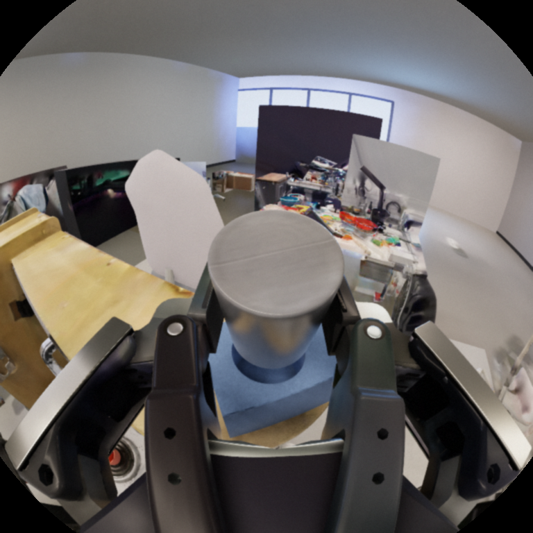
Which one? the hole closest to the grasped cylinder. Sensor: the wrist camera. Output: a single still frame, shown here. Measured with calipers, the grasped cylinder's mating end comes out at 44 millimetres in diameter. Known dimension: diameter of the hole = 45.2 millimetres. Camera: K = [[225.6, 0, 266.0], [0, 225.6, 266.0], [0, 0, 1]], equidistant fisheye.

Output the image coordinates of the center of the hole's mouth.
(268, 350)

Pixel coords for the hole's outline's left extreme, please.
(231, 345)

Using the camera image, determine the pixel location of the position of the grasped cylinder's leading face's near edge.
(266, 369)

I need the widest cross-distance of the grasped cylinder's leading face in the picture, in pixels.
80 px

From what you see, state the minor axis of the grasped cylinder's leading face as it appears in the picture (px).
74 px

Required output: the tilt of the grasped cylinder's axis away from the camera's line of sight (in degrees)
22 degrees

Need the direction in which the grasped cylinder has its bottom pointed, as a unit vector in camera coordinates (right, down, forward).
[-0.02, 0.61, 0.79]

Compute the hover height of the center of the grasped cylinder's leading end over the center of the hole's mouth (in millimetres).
20.2 mm

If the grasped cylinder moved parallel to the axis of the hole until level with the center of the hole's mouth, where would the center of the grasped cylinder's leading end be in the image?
(268, 350)

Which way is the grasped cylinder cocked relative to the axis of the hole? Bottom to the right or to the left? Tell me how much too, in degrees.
0 degrees

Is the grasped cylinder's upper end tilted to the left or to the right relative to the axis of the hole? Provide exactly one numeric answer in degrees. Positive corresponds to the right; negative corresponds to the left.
0

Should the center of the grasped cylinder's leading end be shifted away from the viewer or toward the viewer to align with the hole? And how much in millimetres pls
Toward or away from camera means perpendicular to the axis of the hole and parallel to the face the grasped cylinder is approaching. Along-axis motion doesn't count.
toward, 0.1 mm

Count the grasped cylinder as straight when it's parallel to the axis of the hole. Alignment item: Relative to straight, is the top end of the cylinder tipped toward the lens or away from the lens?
The top end is tipped 18° toward the lens.
